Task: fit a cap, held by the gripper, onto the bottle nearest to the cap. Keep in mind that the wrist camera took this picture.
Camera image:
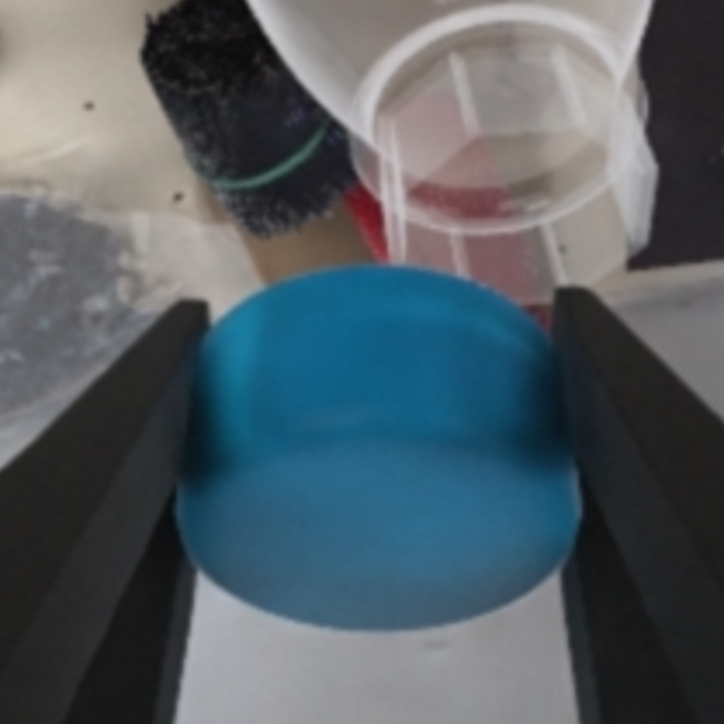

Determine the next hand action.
Swing the cap's tail end 5 degrees right, pivoting on its leading end. Move the cap 15.7 mm right and 3.2 mm to the near side. Then push it straight on.
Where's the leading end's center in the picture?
(377, 383)
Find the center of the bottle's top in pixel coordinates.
(521, 220)
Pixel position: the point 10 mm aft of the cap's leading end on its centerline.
(377, 491)
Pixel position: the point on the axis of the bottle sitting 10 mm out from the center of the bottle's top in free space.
(543, 305)
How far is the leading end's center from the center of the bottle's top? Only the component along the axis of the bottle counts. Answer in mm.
12.7 mm
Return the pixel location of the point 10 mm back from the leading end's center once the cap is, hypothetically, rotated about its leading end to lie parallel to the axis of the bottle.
(388, 489)
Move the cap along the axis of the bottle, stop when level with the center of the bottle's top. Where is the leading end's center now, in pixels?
(364, 270)
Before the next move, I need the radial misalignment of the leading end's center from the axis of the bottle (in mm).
16.0
